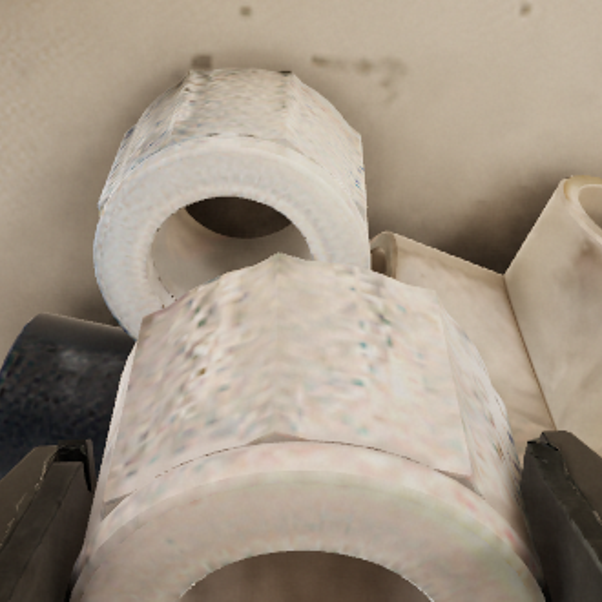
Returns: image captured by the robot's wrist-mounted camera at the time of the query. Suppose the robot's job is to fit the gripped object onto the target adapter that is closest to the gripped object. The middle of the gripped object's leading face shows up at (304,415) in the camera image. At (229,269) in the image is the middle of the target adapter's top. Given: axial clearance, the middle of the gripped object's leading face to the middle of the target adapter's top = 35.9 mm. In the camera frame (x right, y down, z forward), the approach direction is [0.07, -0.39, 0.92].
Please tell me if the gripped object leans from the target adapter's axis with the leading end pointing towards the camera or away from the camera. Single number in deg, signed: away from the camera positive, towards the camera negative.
-1
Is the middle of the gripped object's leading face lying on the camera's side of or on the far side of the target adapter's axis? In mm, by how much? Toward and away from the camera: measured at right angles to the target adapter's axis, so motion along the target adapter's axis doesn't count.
camera's side, 7.3 mm
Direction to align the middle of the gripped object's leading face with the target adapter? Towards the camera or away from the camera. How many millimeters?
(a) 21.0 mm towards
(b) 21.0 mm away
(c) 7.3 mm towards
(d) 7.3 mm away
d
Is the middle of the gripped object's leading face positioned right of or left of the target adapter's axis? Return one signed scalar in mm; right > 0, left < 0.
9.9
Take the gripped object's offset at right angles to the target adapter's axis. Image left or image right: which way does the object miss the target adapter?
Image right
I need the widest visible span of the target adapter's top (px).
280 px
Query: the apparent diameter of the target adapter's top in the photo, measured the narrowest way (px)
235 px
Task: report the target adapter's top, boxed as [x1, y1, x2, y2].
[92, 145, 369, 382]
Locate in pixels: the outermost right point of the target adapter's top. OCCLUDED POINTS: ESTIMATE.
(370,282)
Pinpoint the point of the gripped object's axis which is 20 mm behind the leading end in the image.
(305,584)
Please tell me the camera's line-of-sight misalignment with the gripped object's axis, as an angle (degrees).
42°
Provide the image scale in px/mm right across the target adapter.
7.4
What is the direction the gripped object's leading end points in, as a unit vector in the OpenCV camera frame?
[0.05, -0.41, 0.91]
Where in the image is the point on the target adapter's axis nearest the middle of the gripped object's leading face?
(203,462)
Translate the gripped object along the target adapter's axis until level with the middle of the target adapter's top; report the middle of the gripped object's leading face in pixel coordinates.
(307,229)
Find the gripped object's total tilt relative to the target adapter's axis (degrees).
2°
